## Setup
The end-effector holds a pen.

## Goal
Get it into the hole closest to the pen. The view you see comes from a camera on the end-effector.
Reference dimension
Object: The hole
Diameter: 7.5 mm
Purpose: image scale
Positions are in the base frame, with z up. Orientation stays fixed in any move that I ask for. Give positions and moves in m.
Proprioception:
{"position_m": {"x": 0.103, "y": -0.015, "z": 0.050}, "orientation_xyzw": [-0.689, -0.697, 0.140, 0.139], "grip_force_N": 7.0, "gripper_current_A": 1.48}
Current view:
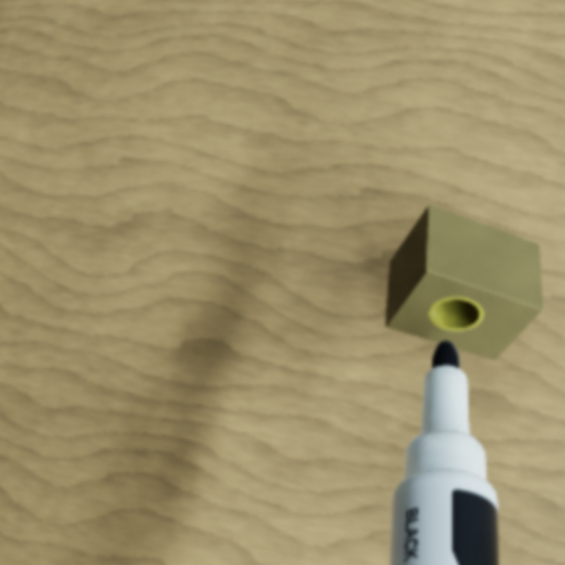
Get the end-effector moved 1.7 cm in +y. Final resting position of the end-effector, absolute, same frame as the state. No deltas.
{"x": 0.103, "y": 0.002, "z": 0.050}
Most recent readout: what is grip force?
7.0 N
